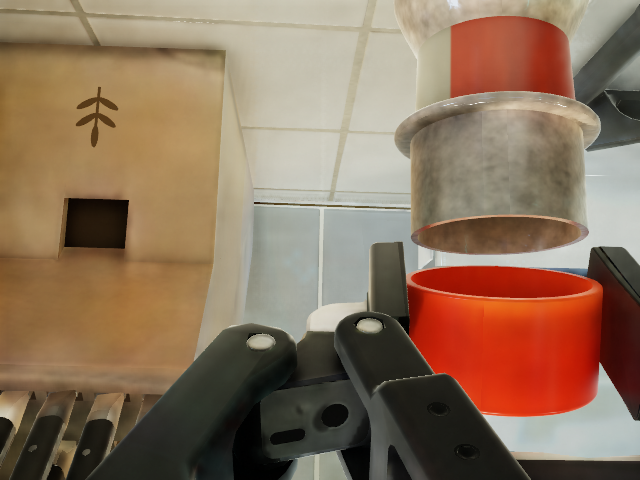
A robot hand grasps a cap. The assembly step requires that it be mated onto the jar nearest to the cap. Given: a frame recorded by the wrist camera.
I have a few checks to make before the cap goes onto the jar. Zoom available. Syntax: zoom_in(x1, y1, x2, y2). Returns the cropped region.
zoom_in(310, 50, 630, 370)
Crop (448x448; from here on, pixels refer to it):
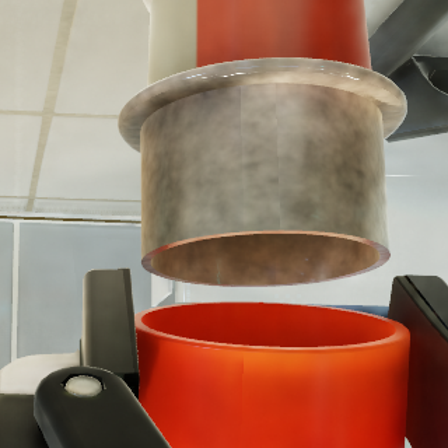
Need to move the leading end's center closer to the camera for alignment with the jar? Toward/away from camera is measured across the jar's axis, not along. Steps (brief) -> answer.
Leading end at (264, 322), jar at (262, 262)
Gap along the axis ≈ 9.0 mm
Pushed straight on, it lands at (263, 266)
Its miss has a component of 4.3 px farther from the camera
Scale that way ≈ 1.45 px/mm
Offset = 4.3 / 1.45 = 3.0 mm
Final answer: yes
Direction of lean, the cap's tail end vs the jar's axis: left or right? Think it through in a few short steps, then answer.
Leading end at (264, 322)
10 mm back along its center line: (262, 384)
If it were straight, that would be at (266, 386)
The difference has a component of 4.0 px left
At about 6.59 px/mm, that's 4.0 / 6.59 = 0.6 mm
Its tail end leans asin(0.6 / 10) = 3° that way, so its leading end points right
Final answer: left
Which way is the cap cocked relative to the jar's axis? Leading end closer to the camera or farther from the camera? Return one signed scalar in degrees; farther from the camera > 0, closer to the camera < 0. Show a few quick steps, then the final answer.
If it were straight, the cap would be seen about 80° from end-on
It's seen about 100° from end-on
Its tail end leans 100 - 80 = 20° farther from the camera, so its leading end points closer to the camera
Final answer: -20
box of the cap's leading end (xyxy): [128, 300, 410, 350]
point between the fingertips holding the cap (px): (252, 319)
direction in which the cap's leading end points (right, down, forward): [0.00, -0.99, -0.12]
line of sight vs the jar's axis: 77 deg
